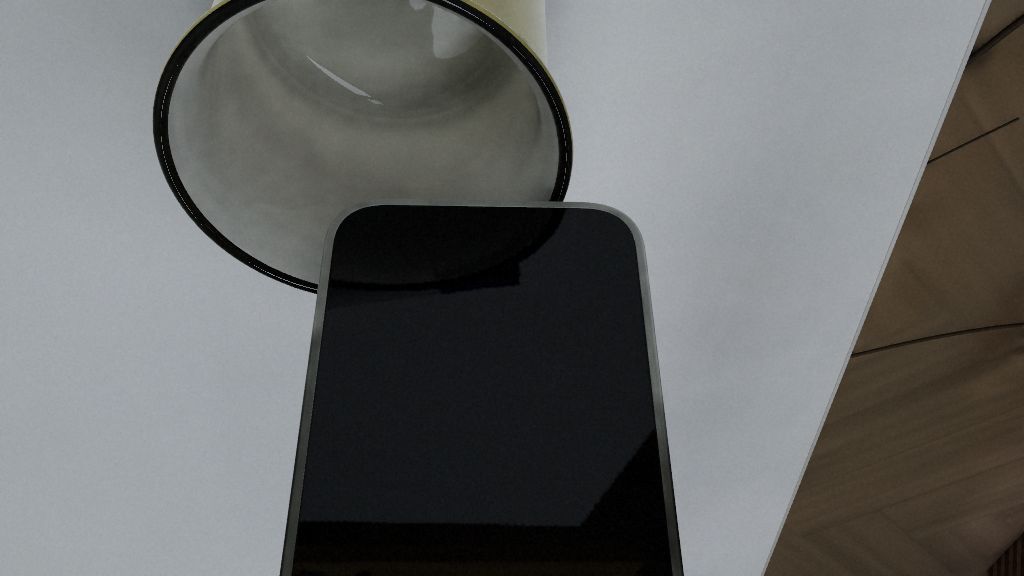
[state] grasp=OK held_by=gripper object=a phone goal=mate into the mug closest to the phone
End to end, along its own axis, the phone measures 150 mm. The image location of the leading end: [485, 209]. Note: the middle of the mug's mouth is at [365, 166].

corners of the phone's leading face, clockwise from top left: [358, 196], [612, 200], [607, 222], [361, 218]
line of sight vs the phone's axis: 50°
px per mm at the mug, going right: 4.3
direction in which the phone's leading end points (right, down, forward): [-0.01, -0.82, 0.57]
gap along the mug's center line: 2 mm
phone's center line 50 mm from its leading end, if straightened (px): [485, 374]
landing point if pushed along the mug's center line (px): [485, 205]
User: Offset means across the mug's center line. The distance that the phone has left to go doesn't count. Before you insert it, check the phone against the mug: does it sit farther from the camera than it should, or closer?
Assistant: Farther
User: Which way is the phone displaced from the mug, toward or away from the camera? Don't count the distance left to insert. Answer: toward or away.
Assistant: away
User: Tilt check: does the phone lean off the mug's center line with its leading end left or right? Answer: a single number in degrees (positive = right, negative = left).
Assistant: -1
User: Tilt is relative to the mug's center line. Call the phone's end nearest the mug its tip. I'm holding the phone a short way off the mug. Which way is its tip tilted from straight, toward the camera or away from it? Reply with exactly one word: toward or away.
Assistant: toward
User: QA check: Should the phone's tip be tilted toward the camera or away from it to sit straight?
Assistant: The tip should be tilted 8° away from the camera.
